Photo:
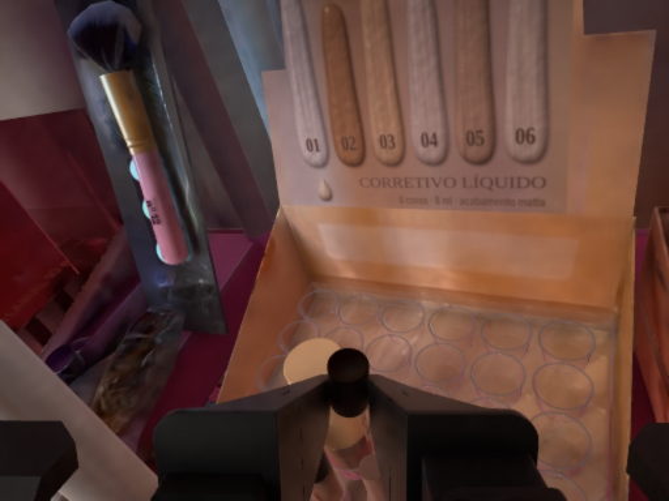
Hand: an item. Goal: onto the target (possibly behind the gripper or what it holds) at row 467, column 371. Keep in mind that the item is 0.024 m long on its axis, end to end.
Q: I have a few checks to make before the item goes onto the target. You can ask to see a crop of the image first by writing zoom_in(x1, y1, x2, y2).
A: zoom_in(280, 331, 450, 501)
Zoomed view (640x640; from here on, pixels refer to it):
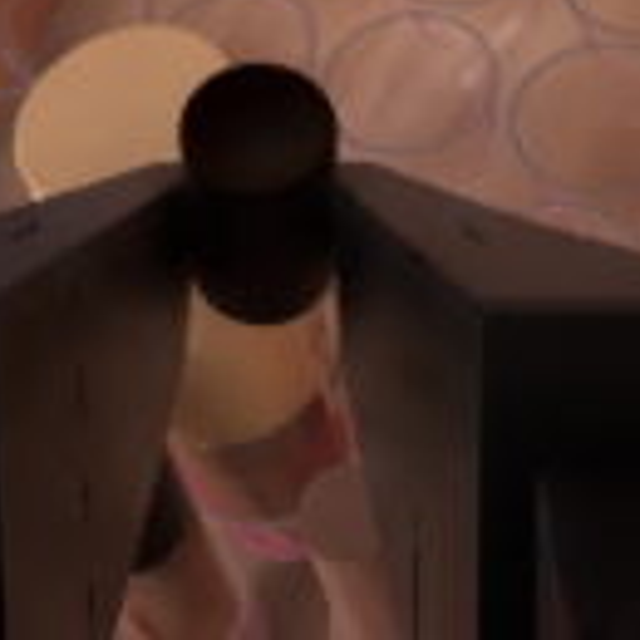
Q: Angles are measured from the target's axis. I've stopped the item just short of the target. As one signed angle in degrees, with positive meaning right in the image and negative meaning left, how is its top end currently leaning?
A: 10.3°
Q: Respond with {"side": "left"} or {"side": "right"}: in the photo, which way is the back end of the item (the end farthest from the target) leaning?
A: {"side": "right"}
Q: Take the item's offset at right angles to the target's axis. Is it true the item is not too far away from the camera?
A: No
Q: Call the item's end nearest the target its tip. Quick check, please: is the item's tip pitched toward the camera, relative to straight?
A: No
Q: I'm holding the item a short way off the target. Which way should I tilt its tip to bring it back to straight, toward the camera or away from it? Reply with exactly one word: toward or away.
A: toward
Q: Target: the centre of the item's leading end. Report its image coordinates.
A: (263, 261)
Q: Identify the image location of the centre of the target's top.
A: (346, 512)
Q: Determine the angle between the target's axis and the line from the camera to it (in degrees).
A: 29.2
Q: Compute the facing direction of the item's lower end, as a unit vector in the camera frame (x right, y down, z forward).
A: [0.05, 0.75, 0.66]
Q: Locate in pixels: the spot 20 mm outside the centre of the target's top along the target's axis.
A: (305, 414)
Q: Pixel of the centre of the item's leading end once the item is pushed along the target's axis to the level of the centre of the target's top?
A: (336, 441)
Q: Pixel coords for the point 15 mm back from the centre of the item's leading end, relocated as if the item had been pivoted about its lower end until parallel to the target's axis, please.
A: (226, 170)
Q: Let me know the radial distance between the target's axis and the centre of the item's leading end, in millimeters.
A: 8.2
